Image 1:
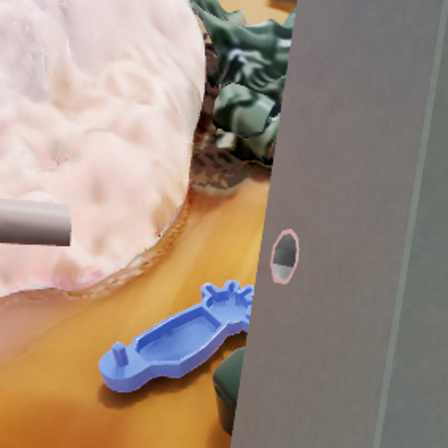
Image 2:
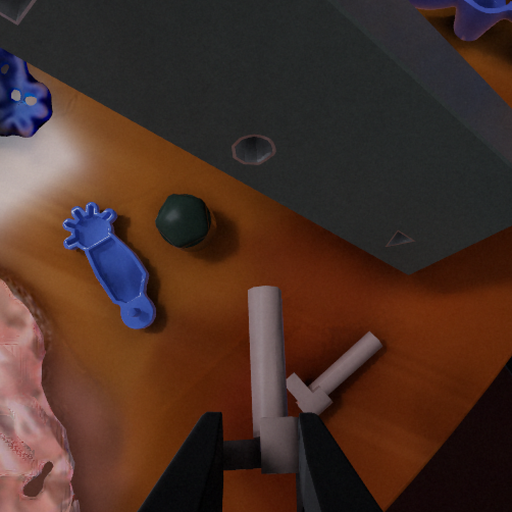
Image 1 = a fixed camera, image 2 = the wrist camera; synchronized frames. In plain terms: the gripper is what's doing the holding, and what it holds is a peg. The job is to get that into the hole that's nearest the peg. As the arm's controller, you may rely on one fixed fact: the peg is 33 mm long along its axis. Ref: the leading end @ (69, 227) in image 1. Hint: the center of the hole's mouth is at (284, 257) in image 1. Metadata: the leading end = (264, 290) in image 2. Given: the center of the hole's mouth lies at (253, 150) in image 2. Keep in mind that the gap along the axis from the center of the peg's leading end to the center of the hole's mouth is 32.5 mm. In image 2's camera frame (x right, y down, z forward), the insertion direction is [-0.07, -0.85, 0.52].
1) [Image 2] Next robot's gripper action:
Tilt the peg's tail end 12 deg closer to the camera, pivoting on its leading end. Shift the peg 2.7 mm closer to the camera. Then slide it straight in.
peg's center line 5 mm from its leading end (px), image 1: (28, 224)
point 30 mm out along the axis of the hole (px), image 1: (93, 216)
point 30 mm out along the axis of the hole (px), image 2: (262, 272)
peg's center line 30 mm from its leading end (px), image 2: (271, 458)
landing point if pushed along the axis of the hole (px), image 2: (254, 158)
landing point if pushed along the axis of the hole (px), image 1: (277, 268)
